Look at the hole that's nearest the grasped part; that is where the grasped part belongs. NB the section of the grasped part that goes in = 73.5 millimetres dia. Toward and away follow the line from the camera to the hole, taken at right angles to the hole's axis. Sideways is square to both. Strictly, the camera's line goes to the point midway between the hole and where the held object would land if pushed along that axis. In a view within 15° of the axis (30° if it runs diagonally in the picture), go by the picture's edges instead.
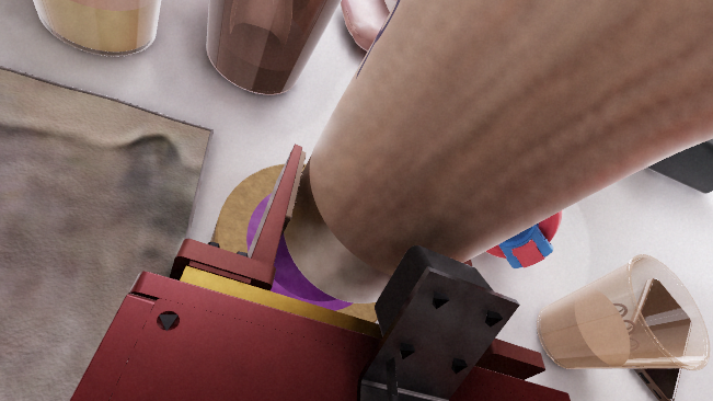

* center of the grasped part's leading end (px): (351, 235)
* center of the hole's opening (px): (317, 243)
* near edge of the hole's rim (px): (278, 283)
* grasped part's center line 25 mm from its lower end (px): (375, 211)
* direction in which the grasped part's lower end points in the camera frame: [-0.46, 0.43, 0.78]
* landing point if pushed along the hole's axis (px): (313, 272)

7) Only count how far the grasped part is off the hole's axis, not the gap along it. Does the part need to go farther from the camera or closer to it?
Farther from the camera, by 17.1 mm.

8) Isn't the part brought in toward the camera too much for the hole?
Yes
